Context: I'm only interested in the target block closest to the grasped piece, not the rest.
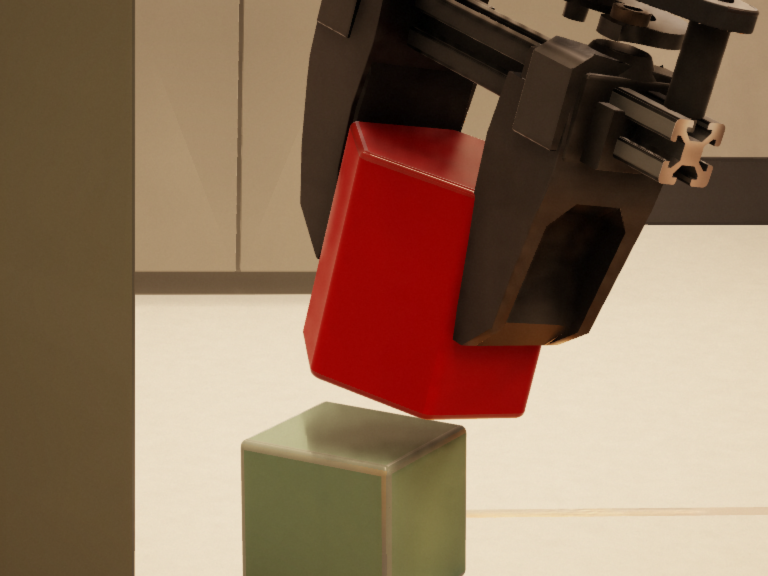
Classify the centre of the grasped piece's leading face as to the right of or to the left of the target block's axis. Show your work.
Leading end at (409, 376), target block at (355, 430)
Gap along the axis ≈ 10.3 mm
Pushed straight on, it lands at (407, 433)
Its miss has a component of 52.6 px right
Scale that way ≈ 5.77 px/mm
Offset = 52.6 / 5.77 = 9.1 mm
Answer: right
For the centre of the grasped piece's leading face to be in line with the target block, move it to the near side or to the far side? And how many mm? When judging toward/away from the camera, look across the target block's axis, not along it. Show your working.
Leading end at (409, 376), target block at (355, 430)
Gap along the axis ≈ 10.3 mm
Pushed straight on, it lands at (407, 433)
Its miss has a component of 1.5 px to the near side
Scale that way ≈ 1.75 px/mm
Offset = 1.5 / 1.75 = 0.9 mm
Answer: 0.9 mm to the far side
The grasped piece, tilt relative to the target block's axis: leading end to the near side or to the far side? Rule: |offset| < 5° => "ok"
ok
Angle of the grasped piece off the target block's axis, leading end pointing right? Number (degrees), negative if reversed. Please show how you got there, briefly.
Leading end at (409, 376)
30 mm back along its center line: (453, 213)
If it were straight, that would be at (415, 206)
The difference has a component of 38.5 px right
At about 5.92 px/mm, that's 38.5 / 5.92 = 6.5 mm
Its top leans asin(6.5 / 30) = 13° that way, so its leading end points left
Answer: -13
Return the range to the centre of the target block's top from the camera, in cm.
42.5 cm
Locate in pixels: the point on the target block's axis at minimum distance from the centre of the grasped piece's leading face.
(356, 373)
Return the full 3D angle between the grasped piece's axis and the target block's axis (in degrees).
13
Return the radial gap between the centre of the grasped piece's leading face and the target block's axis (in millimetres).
9.2
